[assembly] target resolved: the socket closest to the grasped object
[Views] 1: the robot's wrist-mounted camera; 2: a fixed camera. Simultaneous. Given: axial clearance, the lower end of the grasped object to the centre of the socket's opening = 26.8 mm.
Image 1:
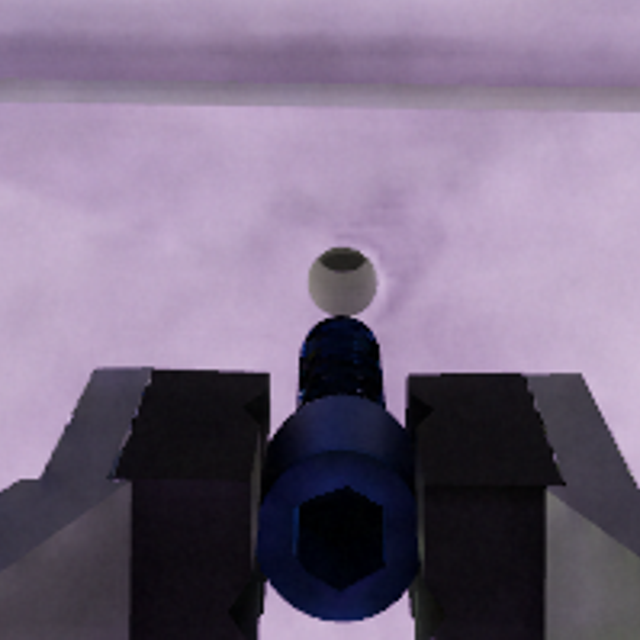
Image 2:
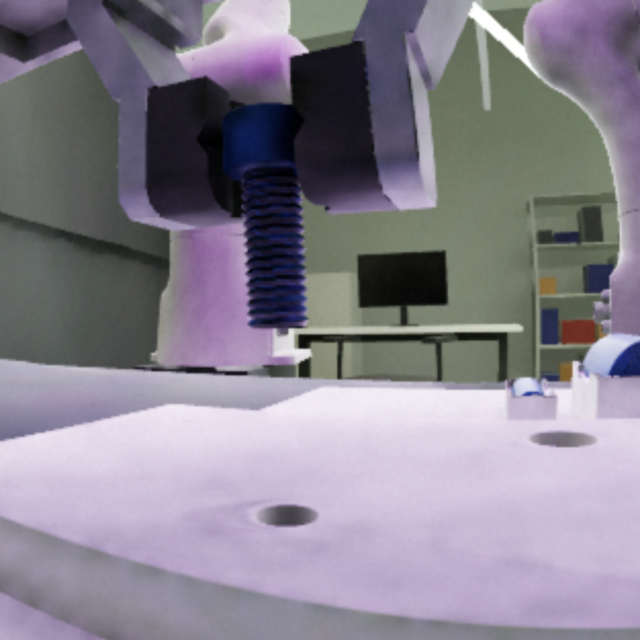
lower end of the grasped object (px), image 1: (340,353)
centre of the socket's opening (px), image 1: (342,282)
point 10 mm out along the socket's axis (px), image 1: (343,318)
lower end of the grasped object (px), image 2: (277,328)
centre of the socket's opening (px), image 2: (286,514)
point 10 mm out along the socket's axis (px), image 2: (287,447)
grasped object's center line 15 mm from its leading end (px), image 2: (275,212)
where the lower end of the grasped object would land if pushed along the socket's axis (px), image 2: (277,525)
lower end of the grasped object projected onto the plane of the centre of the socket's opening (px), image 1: (339,248)
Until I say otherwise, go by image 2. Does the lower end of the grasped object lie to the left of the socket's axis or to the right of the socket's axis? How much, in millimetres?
1.3 mm left
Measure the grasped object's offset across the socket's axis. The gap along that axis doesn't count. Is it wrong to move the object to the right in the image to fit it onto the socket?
No
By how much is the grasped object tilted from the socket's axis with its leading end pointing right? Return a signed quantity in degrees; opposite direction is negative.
0
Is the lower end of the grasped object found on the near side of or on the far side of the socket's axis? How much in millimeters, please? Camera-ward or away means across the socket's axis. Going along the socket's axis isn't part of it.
4.2 mm to the near side
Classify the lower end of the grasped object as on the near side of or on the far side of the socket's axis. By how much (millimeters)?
4.2 mm to the near side
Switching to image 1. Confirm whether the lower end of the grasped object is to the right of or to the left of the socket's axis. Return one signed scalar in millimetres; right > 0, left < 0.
-0.4
